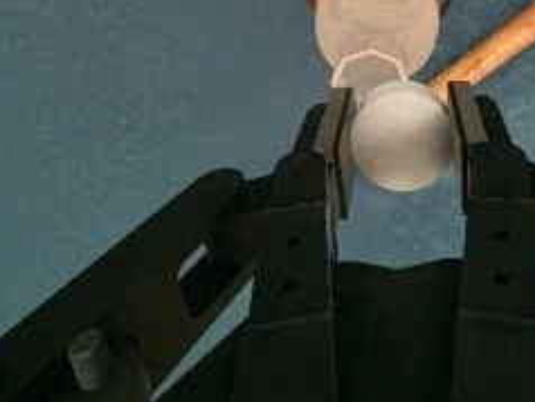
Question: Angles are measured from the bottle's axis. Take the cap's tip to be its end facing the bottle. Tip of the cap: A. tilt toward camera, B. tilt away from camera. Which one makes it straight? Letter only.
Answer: A
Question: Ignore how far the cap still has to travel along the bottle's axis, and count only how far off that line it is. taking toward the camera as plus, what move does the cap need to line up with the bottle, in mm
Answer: +11.3 mm
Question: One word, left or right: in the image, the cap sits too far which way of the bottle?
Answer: right
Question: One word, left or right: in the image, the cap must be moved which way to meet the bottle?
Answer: left
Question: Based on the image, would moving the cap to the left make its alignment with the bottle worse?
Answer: No
